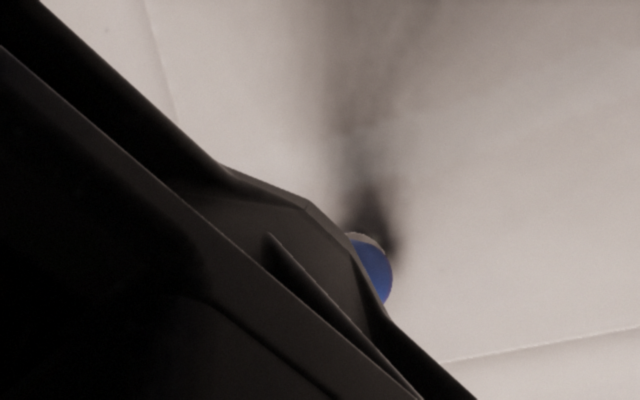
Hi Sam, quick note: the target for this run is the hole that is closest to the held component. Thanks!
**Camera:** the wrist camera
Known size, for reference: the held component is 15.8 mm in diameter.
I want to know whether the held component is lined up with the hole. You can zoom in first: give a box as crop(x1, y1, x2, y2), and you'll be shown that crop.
crop(250, 180, 440, 370)
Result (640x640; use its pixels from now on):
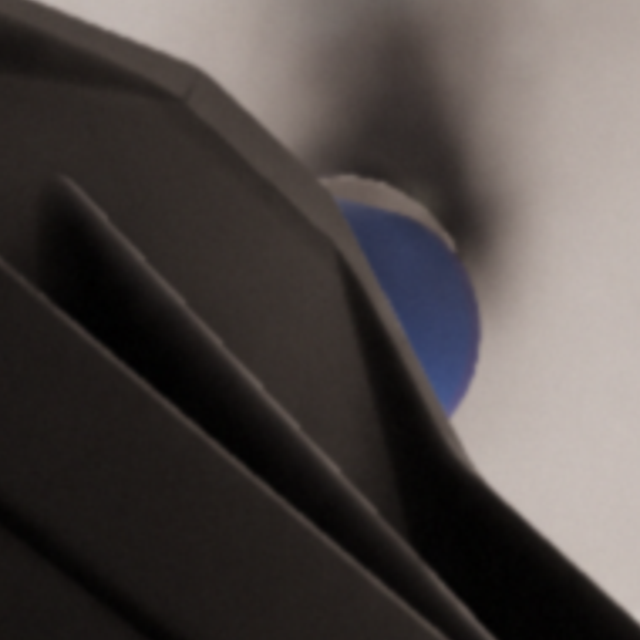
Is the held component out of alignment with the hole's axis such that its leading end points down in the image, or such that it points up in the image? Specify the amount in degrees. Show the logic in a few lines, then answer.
Leading end at (367, 333)
10 mm back along its center line: (297, 324)
If it were straight, that would be at (328, 370)
The difference has a component of 41.5 px up in the image
At about 16.49 px/mm, that's 41.5 / 16.49 = 2.5 mm
Its tail end leans asin(2.5 / 10) = 14° that way, so its leading end points down in the image
Answer: 14 deg down
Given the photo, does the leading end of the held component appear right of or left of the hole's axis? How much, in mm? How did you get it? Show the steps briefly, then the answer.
Leading end at (367, 333), hole at (344, 302)
Gap along the axis ≈ 5.3 mm
Pushed straight in, it lands at (385, 315)
Its miss has a component of 41.2 px right
Scale that way ≈ 14.78 px/mm
Offset = 41.2 / 14.78 = 2.8 mm
Answer: 2.8 mm right
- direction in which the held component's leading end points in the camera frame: [0.46, 0.16, 0.87]
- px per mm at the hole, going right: 14.7
